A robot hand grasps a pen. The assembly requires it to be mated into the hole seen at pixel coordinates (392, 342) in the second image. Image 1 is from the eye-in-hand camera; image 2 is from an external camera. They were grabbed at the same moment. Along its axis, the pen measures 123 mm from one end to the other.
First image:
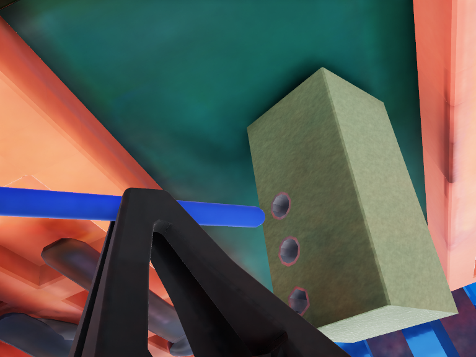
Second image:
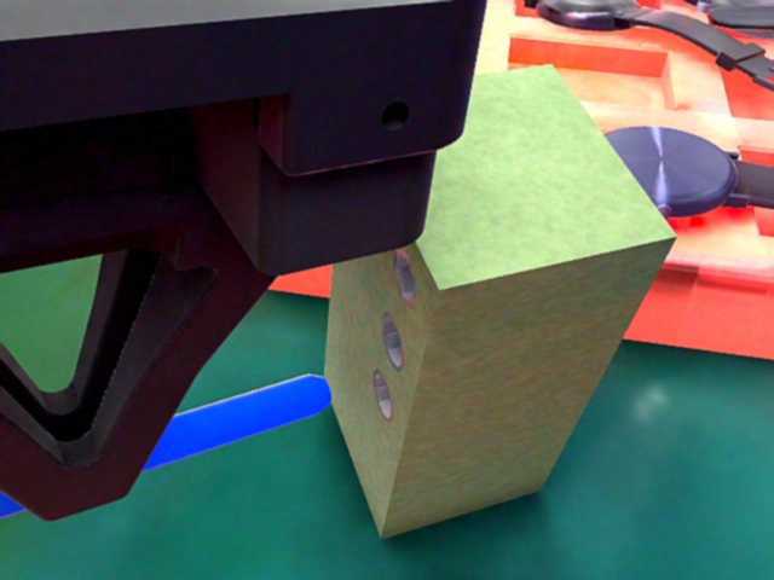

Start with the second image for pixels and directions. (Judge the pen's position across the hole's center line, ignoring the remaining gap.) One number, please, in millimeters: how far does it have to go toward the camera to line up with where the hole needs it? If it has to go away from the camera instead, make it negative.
+9.9 mm
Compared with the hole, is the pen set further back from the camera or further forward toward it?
Further back
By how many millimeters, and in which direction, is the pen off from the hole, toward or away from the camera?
9.9 mm away from the camera
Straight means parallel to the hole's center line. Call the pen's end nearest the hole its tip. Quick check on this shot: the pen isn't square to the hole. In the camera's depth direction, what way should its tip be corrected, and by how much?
Toward the camera, 8.3°
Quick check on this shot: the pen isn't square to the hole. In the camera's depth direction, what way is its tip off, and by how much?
Away from the camera, 8.3°
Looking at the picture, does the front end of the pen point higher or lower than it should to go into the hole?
higher
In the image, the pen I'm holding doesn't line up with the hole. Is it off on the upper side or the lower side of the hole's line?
lower
